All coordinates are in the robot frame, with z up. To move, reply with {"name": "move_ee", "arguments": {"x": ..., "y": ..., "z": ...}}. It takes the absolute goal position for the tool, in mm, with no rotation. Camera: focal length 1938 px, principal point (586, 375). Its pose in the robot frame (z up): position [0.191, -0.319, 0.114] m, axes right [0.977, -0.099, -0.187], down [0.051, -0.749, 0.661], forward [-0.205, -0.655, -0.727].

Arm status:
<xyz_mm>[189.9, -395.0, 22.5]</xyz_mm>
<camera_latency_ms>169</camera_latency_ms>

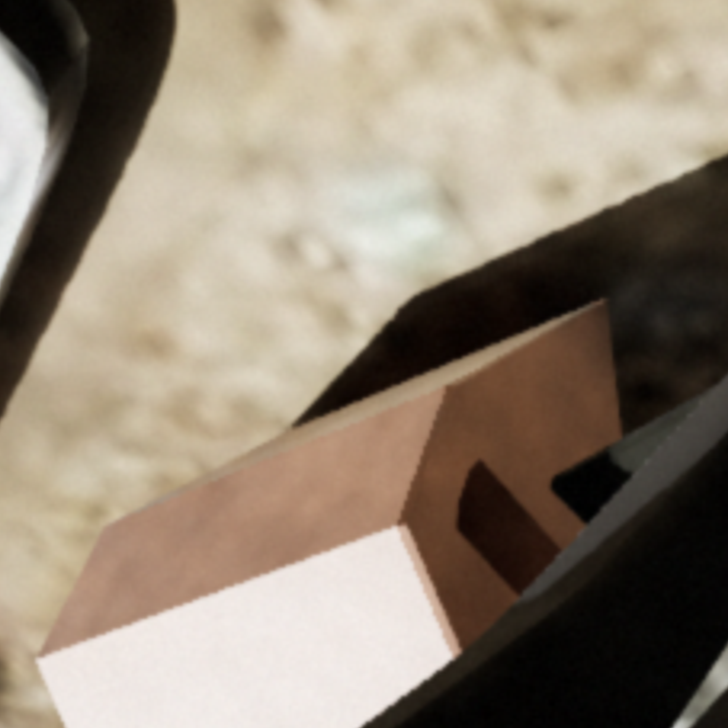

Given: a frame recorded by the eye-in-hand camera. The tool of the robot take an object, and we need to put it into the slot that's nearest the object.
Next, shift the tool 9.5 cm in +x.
{"name": "move_ee", "arguments": {"x": 284.9, "y": -395.0, "z": 22.5}}
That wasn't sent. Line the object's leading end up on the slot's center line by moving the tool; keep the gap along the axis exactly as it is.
{"name": "move_ee", "arguments": {"x": 189.4, "y": -394.1, "z": 24.3}}
